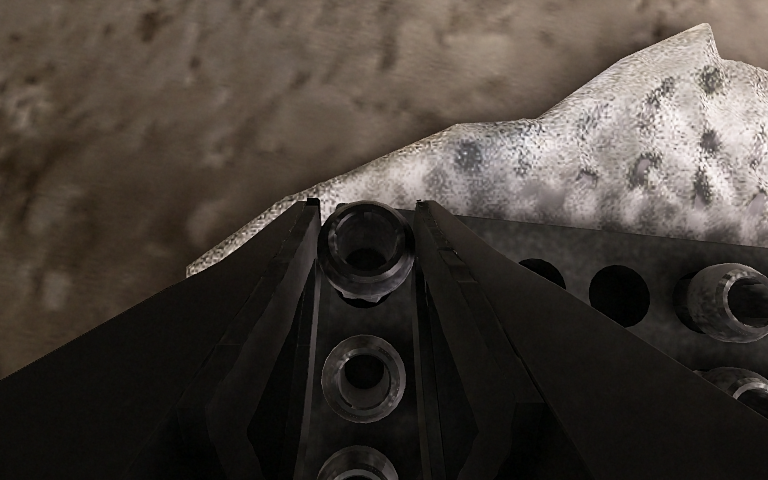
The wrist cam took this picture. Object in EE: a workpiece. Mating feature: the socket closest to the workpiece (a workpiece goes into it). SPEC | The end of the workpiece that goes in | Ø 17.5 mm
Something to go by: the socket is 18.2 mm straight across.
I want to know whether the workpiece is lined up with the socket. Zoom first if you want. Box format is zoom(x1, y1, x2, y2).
zoom(320, 220, 440, 340)
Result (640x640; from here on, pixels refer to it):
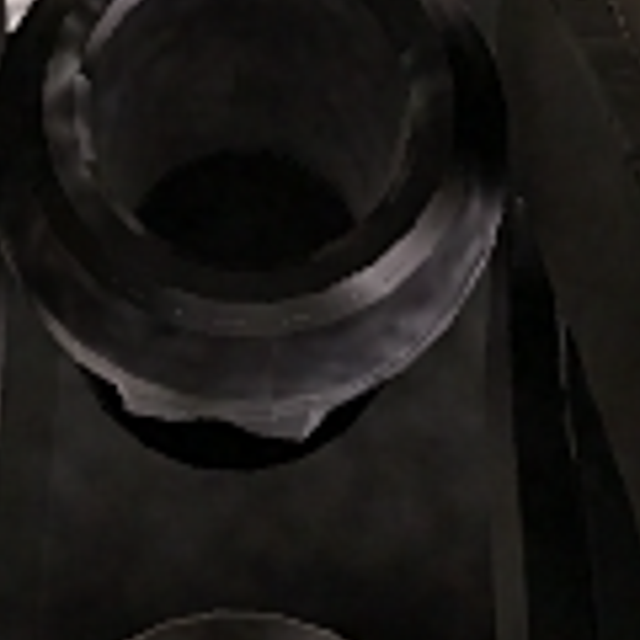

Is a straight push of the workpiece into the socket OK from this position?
Not yet. Tilt the workpiece's tail end 8° toward the bottom of the picture, pivoting on its leading end. Then guide it straight in.
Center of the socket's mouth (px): (236, 300)
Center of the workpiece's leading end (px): (241, 281)
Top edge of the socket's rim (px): (237, 133)
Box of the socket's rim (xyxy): [66, 135, 404, 470]
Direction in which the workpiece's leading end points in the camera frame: [-0.05, 0.32, 0.95]

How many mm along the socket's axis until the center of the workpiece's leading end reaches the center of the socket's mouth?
Can't tell exactly when looking along the axis: about 2 to 15 mm. A side view would help.
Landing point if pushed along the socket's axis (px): (239, 300)
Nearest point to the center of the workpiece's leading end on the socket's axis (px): (236, 281)
